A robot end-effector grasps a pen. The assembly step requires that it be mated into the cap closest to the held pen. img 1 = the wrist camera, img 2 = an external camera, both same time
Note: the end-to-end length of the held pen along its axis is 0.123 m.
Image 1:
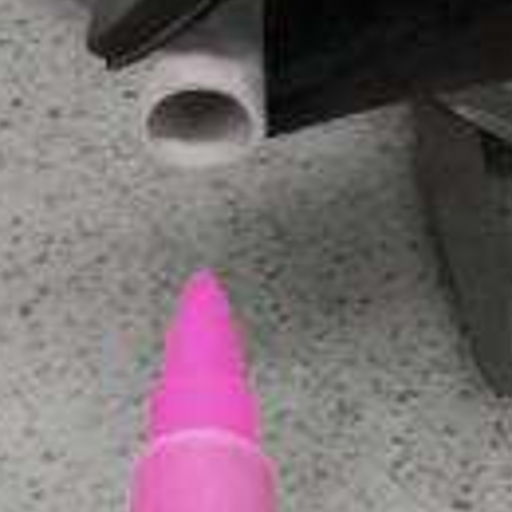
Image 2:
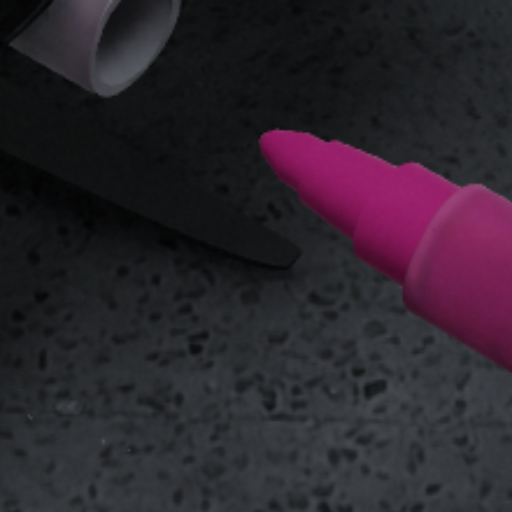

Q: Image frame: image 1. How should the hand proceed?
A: Shift the pen 5.2 mm toward the viewer. Then guide it straight in.
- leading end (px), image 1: (202, 274)
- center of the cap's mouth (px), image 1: (199, 127)
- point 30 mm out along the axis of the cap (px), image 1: (198, 334)
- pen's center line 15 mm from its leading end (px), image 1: (201, 384)
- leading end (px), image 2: (262, 138)
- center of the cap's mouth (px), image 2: (134, 32)
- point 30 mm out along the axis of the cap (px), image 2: (350, 154)
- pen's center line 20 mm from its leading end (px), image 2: (409, 224)
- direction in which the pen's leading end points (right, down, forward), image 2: [-0.70, -0.52, 0.50]
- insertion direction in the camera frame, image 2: [-0.70, -0.51, 0.51]
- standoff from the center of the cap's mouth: 17.9 mm
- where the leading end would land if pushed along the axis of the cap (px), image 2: (136, 66)
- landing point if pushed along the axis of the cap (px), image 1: (203, 157)
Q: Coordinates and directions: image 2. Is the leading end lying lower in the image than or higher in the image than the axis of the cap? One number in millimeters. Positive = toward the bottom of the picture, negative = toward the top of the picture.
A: 3.1
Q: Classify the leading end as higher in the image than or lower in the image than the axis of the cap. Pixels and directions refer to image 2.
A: lower
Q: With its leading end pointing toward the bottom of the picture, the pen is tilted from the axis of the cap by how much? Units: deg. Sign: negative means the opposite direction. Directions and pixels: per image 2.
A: -1
